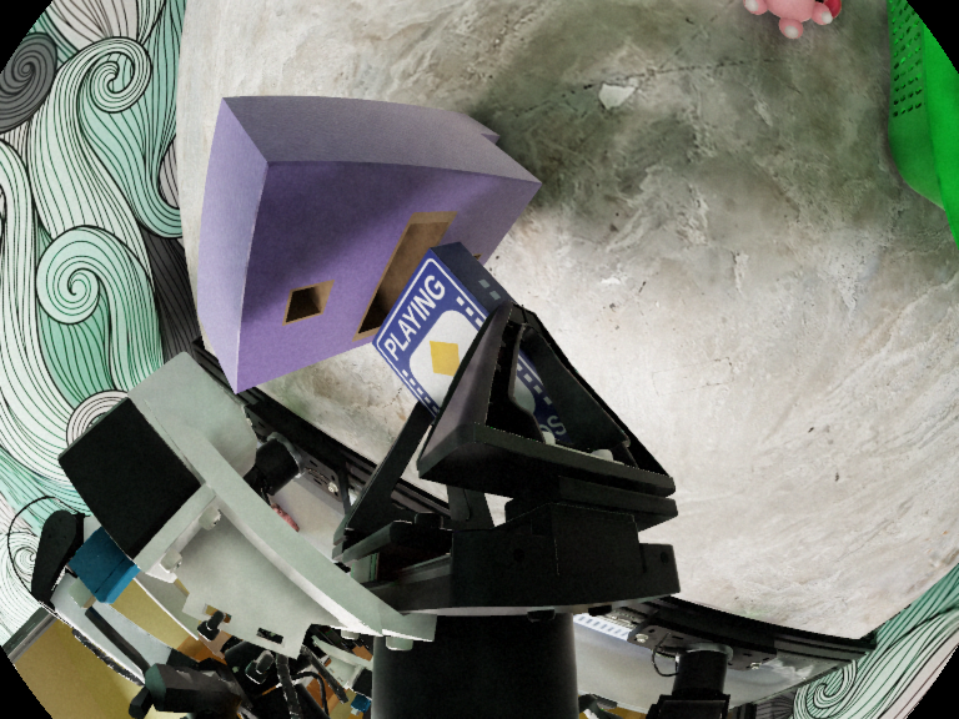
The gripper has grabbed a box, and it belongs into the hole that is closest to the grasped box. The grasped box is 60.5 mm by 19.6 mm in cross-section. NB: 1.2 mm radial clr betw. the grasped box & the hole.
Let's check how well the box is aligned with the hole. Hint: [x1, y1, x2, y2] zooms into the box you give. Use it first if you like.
[300, 170, 510, 380]
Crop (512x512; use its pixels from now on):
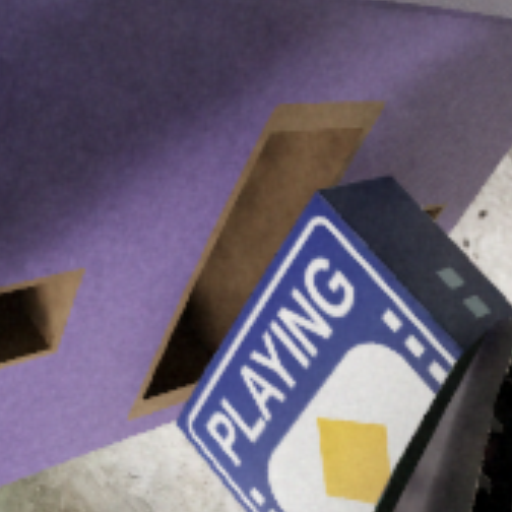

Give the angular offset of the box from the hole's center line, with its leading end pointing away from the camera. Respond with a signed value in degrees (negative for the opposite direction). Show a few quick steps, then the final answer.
Leading end at (272, 304)
30 mm back along its center line: (381, 431)
If it were straight, that would be at (378, 429)
The difference has a component of 4.3 px away from the camera
At about 1.57 px/mm, that's 4.3 / 1.57 = 2.7 mm
Its rear end leans asin(2.7 / 30) = 5° that way, so its leading end points towards the camera
Answer: -5

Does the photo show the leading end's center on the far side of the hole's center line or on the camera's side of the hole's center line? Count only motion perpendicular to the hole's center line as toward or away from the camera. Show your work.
Leading end at (272, 304), hole at (243, 270)
Gap along the axis ≈ 7.6 mm
Pushed straight in, it lands at (247, 275)
Its miss has a component of 6.6 px away from the camera
Scale that way ≈ 2.6 px/mm
Offset = 6.6 / 2.6 = 2.5 mm
Answer: Far side
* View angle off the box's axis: 70°
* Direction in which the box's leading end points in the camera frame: [-0.65, -0.75, 0.11]
